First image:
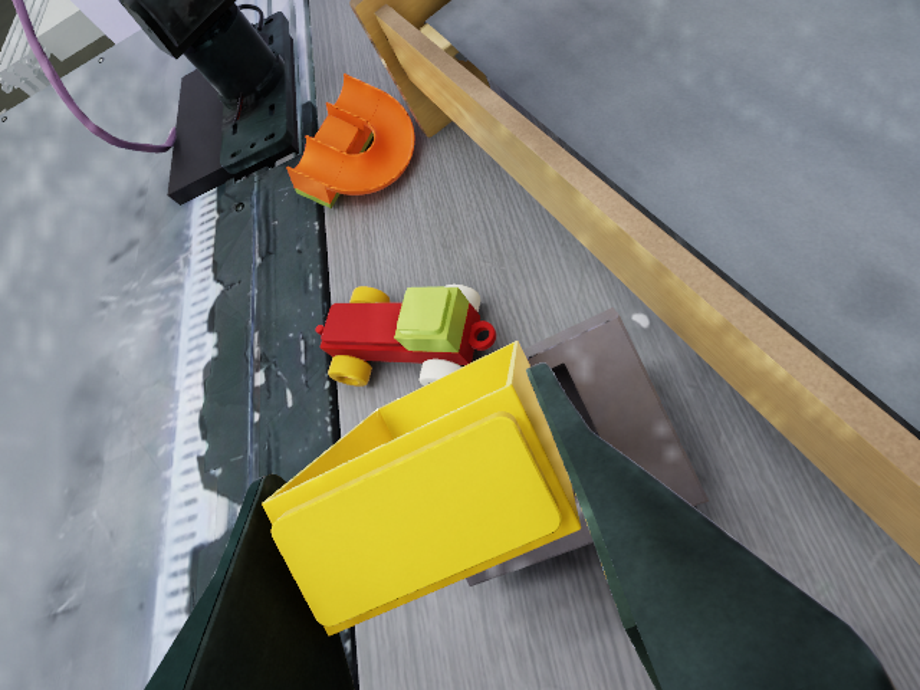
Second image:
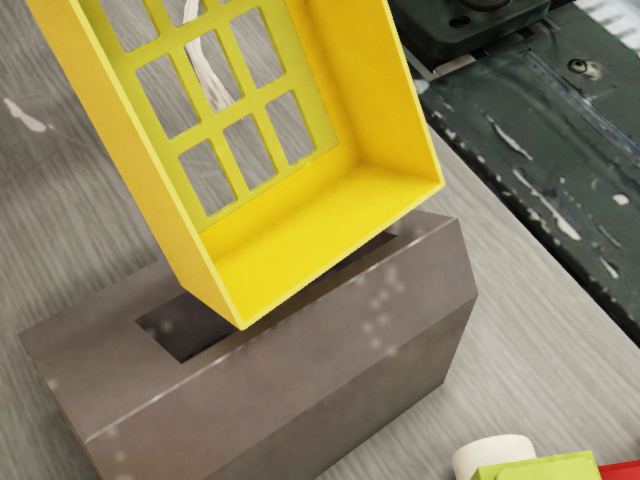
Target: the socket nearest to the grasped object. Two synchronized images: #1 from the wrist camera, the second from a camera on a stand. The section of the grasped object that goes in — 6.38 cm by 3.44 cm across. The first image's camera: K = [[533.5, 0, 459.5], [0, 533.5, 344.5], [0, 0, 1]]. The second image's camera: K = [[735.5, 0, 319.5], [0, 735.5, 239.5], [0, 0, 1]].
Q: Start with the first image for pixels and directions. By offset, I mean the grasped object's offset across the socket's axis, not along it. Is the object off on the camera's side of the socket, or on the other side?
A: the camera's side
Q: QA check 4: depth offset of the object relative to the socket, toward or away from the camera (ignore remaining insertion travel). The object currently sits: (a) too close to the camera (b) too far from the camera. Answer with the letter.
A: a
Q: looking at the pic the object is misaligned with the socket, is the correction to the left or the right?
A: to the right
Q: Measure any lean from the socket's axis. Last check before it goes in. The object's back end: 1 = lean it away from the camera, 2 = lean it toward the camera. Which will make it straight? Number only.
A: 1
